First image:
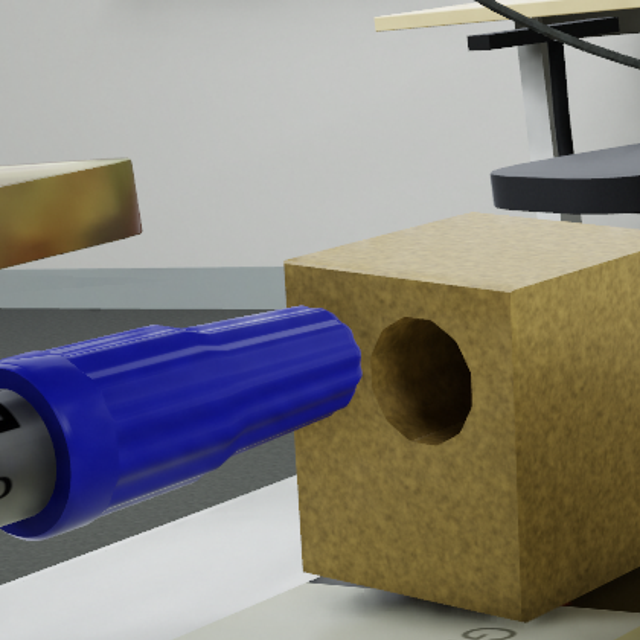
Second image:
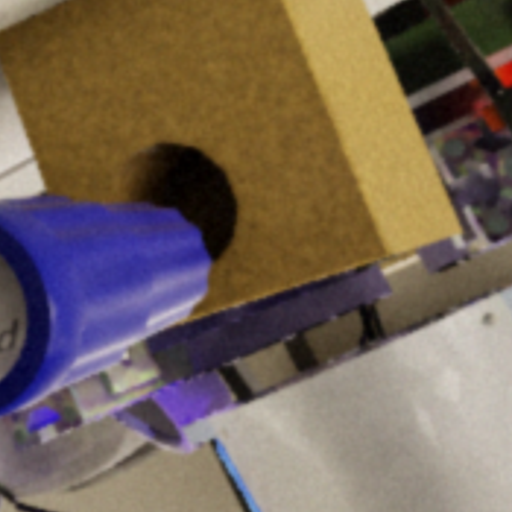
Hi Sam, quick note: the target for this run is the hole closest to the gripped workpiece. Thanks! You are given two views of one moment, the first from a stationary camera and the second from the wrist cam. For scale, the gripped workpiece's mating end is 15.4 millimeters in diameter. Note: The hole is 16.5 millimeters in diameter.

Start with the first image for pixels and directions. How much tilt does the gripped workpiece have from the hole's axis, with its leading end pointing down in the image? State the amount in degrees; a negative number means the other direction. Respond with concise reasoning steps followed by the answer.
Leading end at (325, 358)
30 mm back along its center line: (147, 411)
If it were straight, that would be at (147, 413)
The difference has a component of 1.9 px up in the image
At about 8.96 px/mm, that's 1.9 / 8.96 = 0.2 mm
Its rear end leans asin(0.2 / 30) = 0° that way
=> 0
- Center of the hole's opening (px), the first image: (420, 381)
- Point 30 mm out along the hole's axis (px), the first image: (258, 436)
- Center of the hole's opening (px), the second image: (170, 209)
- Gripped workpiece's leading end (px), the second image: (157, 262)
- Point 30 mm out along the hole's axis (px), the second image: (73, 224)
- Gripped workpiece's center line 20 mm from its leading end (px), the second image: (88, 279)
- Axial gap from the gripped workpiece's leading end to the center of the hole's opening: 15.5 mm
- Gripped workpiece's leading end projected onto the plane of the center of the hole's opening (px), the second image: (203, 252)
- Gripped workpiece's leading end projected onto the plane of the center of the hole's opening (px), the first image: (406, 332)
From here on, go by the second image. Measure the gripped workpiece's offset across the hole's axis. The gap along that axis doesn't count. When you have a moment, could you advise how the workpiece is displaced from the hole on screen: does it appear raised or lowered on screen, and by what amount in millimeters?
Lowered, 5.8 mm
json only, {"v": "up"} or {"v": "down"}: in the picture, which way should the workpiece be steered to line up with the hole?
{"v": "up"}
